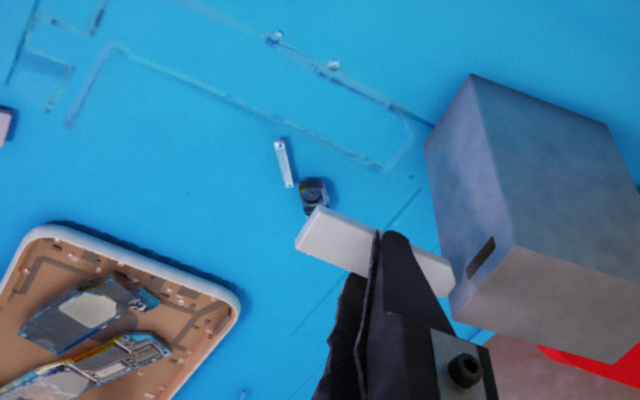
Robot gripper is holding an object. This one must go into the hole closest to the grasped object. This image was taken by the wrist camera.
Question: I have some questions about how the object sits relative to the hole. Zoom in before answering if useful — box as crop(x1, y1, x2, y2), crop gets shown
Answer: crop(300, 120, 580, 400)
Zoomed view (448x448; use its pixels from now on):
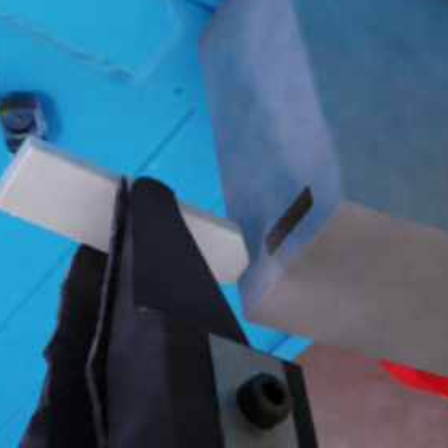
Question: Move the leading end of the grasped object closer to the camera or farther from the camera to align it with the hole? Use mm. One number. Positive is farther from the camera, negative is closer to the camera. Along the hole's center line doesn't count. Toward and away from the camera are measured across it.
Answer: -7
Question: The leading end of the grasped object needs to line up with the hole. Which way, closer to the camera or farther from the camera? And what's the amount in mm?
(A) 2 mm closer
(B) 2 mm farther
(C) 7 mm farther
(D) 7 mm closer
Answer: D
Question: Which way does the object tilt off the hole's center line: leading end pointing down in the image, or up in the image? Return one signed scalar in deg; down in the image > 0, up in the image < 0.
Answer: 6
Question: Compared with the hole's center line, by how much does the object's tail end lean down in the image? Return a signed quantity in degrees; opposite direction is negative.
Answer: -6
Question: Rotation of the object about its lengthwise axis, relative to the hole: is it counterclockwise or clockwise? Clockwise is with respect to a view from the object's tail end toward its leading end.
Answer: counterclockwise
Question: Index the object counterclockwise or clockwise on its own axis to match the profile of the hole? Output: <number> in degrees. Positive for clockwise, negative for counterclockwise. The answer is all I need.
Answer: 12
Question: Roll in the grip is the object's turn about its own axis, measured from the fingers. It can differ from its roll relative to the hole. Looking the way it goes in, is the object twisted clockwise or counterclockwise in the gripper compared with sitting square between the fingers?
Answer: It's twisted counterclockwise in the gripper.
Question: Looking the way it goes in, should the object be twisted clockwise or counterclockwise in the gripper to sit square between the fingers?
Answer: It should be twisted clockwise in the gripper.
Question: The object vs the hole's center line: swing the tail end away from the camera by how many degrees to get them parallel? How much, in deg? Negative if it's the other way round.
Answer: 4
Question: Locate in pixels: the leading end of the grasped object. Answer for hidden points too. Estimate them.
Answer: (241, 265)
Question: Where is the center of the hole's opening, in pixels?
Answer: (288, 221)
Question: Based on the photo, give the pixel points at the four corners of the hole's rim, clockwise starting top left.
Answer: (308, 183), (313, 204), (269, 258), (265, 237)
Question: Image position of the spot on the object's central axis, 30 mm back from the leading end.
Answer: (61, 190)
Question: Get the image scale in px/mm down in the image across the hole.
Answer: 7.2
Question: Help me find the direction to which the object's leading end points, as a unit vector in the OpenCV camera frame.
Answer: [0.87, 0.37, 0.33]
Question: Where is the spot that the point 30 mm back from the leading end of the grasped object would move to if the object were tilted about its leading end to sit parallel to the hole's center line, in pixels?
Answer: (49, 209)
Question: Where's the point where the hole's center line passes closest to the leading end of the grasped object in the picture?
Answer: (279, 218)
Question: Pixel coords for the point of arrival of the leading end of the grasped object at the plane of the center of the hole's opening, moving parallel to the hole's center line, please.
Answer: (250, 268)
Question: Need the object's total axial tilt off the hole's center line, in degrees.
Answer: 7°
